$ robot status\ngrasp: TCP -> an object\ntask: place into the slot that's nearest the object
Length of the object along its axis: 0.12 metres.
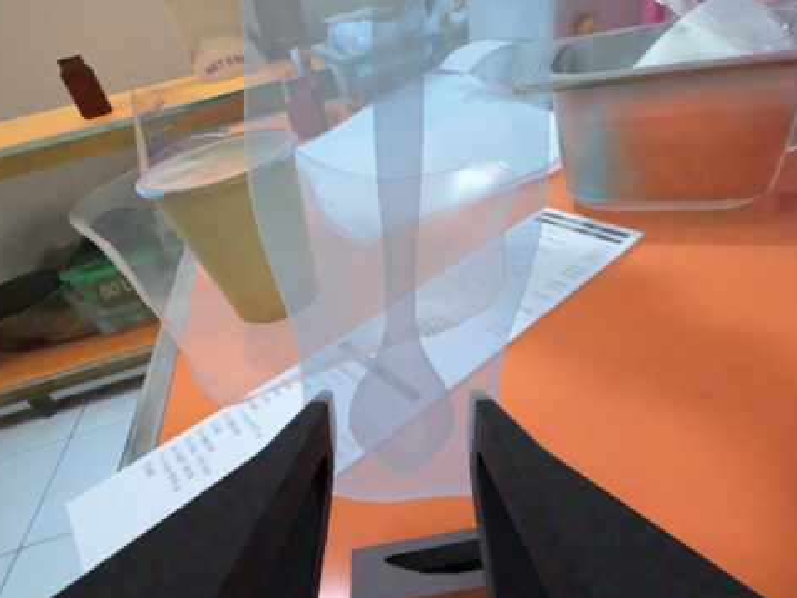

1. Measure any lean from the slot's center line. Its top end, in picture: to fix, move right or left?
left
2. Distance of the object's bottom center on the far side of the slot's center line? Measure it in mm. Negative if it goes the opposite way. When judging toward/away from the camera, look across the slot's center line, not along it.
4.6
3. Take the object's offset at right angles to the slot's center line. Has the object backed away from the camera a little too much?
Yes
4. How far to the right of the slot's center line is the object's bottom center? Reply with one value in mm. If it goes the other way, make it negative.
-13.6
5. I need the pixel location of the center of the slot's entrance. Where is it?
[470, 555]
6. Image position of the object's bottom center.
[402, 493]
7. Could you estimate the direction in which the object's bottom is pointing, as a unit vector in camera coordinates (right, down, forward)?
[0.00, 0.83, 0.56]
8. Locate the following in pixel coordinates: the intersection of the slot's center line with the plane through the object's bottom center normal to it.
[457, 494]
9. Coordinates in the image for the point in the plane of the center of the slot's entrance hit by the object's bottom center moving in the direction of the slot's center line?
[421, 553]
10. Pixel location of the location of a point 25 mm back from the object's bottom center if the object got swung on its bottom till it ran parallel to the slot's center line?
[382, 430]
